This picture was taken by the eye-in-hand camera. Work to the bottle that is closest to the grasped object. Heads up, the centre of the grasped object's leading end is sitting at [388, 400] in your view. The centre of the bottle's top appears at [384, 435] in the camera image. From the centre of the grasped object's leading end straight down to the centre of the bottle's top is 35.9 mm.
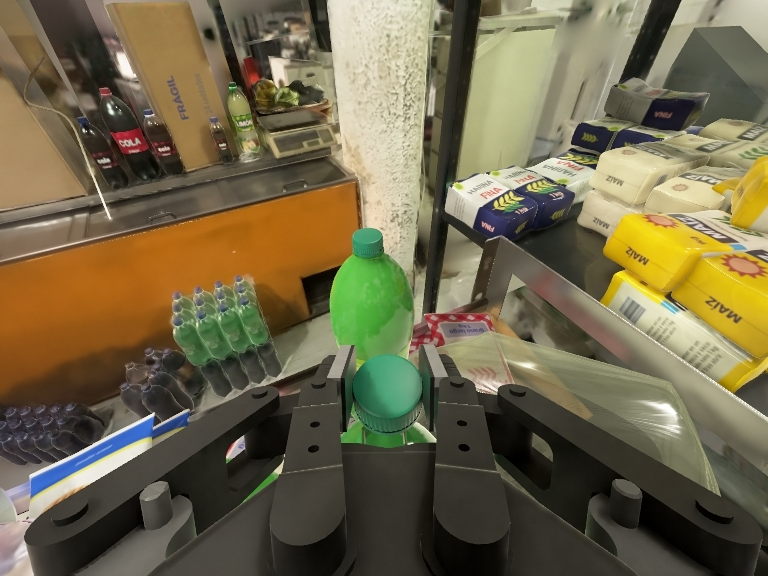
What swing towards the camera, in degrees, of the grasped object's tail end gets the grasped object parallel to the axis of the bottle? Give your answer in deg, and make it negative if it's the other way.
-4

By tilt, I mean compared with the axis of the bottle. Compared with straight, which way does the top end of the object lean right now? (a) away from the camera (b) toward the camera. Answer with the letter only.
b

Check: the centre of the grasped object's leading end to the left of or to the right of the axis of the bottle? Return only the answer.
right

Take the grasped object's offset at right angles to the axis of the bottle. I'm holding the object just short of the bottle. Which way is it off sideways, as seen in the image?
Right.

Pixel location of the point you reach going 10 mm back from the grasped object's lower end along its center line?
[387, 390]

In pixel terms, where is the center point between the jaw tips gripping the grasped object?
[387, 369]

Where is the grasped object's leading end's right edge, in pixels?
[421, 399]

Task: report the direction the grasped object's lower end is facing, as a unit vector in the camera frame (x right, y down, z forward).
[0.02, 0.71, 0.71]

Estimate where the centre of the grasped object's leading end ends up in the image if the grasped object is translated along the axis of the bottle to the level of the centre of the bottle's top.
[389, 435]
